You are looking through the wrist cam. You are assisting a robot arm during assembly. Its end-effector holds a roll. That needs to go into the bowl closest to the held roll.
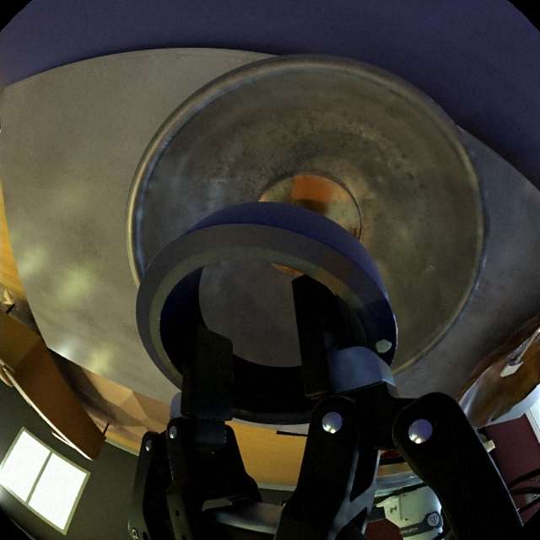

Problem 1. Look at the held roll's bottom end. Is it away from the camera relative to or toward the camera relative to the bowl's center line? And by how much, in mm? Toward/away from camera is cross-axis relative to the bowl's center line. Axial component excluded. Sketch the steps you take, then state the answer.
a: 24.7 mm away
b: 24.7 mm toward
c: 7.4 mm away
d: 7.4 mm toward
Leading end at (270,319), bowl at (316,279)
Gap along the axis ≈ 20.7 mm
Pushed straight in, it lands at (274,292)
Its miss has a component of 13.1 px away from the camera
Scale that way ≈ 1.77 px/mm
Offset = 13.1 / 1.77 = 7.4 mm
Final answer: c

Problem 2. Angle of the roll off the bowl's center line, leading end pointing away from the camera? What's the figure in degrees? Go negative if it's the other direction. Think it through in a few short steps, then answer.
If it were straight, the roll would be seen about 40° from end-on
It's seen about 39° from end-on
Its tail end leans 40 - 39 = 1° toward the camera, so its leading end points away from the camera
Final answer: 1

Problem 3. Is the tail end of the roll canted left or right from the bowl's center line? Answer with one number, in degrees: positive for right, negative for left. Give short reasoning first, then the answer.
Leading end at (270,319)
20 mm back along its center line: (262,352)
If it were straight, that would be at (265,354)
The difference has a component of 3.4 px left
At about 2.78 px/mm, that's 3.4 / 2.78 = 1.2 mm
Its tail end leans asin(1.2 / 20) = 3° that way, so its leading end points right
Final answer: -3
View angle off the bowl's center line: 31°
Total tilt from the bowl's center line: 4°
